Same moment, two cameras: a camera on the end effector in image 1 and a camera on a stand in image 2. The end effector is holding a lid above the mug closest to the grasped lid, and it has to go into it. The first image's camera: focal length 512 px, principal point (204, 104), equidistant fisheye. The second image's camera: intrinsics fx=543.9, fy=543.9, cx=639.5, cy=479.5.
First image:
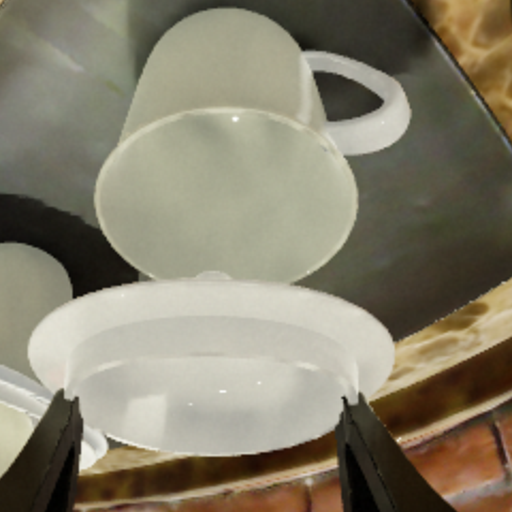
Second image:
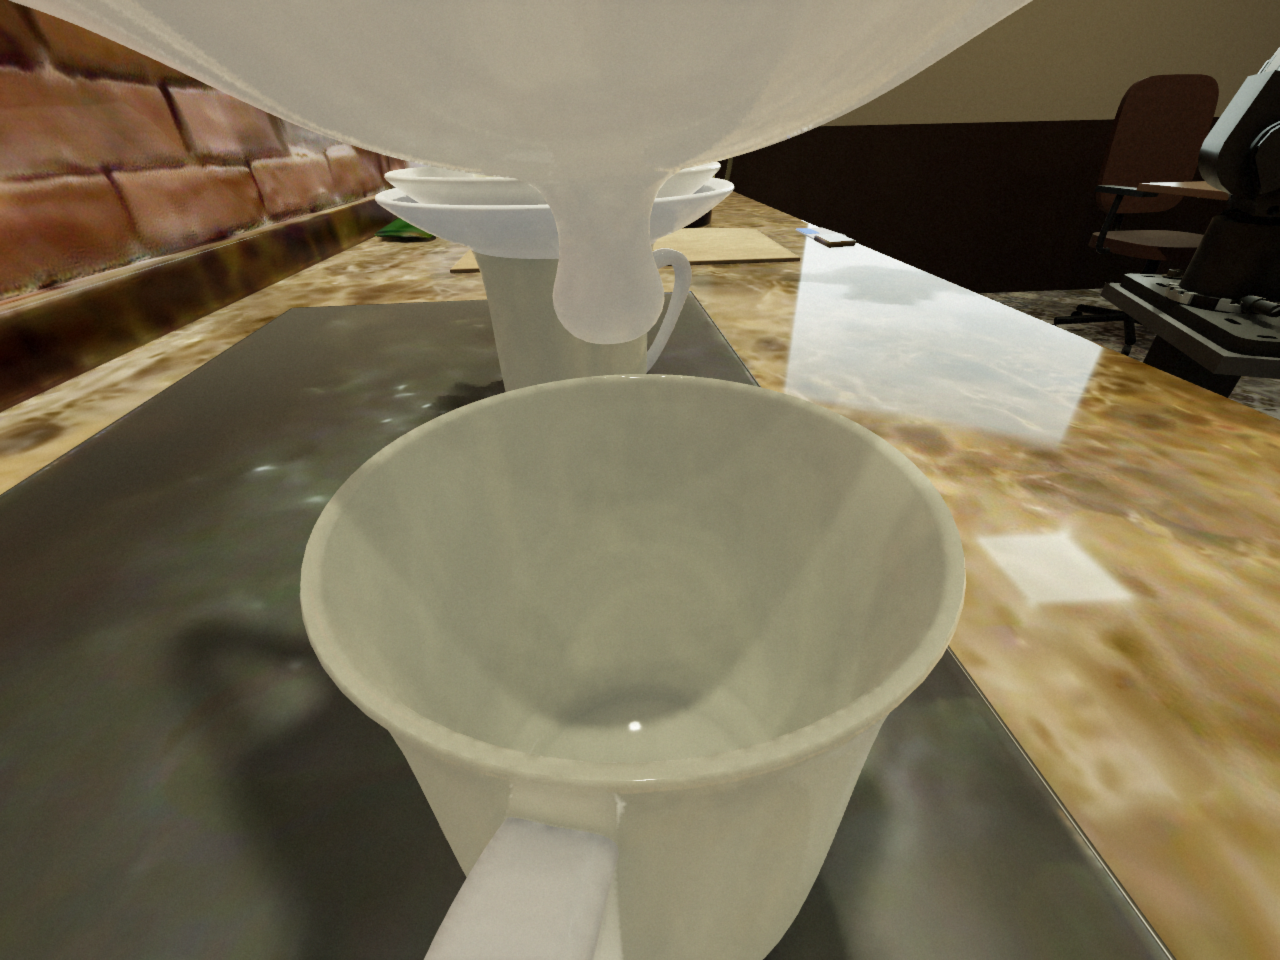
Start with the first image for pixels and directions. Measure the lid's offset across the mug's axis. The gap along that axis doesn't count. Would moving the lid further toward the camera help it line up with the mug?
Yes

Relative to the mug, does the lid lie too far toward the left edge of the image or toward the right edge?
It lies too far toward the left edge.

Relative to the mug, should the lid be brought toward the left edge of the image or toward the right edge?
It should be brought toward the right edge.
